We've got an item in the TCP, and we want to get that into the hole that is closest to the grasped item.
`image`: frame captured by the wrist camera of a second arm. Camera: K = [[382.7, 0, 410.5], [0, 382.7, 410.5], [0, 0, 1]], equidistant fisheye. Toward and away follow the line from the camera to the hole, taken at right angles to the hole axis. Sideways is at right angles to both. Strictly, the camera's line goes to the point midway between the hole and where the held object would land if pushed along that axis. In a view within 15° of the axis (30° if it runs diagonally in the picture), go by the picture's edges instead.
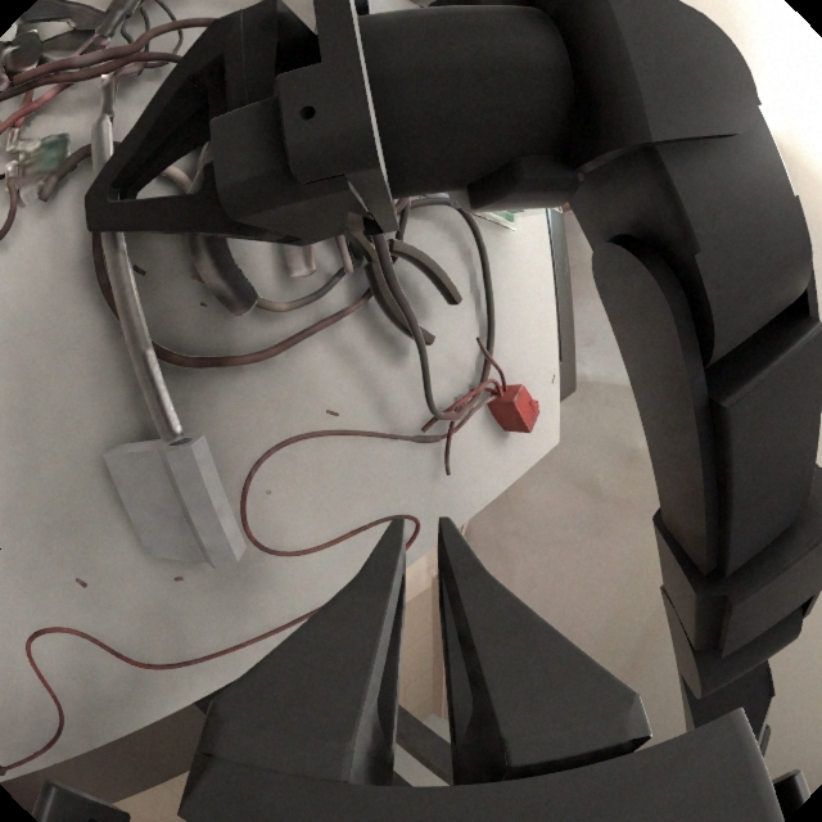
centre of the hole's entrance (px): (180, 441)
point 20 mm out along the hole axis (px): (164, 390)
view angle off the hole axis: 75°
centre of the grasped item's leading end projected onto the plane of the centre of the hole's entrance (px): (176, 447)
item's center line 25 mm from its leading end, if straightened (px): (154, 376)
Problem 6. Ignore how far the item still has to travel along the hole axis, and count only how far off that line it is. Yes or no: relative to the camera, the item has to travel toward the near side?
No
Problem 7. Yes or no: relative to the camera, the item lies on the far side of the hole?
No
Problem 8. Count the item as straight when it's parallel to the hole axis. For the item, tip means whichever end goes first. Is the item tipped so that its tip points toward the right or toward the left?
Its tip points toward the right.
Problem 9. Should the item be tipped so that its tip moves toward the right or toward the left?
Its tip should move toward the left.
